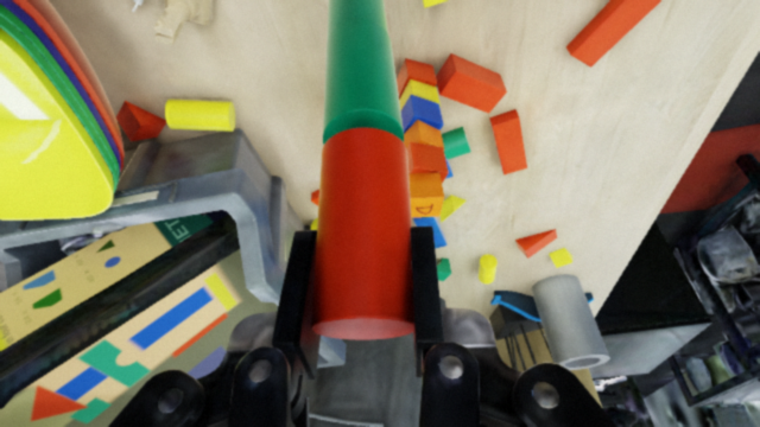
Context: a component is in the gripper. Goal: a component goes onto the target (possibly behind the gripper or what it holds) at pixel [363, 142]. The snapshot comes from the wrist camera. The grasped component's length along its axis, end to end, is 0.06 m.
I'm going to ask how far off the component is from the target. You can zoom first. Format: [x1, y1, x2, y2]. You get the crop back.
[200, 30, 520, 350]
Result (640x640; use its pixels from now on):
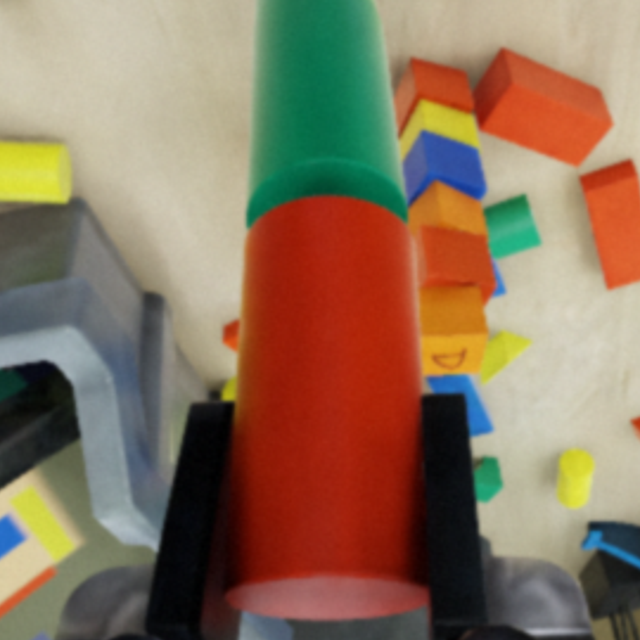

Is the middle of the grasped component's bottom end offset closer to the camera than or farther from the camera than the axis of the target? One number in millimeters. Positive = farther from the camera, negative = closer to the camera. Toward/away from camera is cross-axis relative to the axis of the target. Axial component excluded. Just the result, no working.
-1.8

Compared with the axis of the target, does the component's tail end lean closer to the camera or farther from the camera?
Farther

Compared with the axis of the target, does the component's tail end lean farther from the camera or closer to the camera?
Farther

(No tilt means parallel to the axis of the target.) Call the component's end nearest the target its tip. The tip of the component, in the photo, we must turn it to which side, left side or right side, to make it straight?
left

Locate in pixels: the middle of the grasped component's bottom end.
(330, 249)

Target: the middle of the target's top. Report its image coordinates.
(327, 224)

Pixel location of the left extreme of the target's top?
(245, 228)

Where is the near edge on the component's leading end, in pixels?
(326, 193)

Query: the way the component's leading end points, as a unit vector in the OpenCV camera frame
[-0.02, -0.88, 0.47]

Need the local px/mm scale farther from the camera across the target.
4.1

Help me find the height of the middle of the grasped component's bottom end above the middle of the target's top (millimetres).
8.0 mm
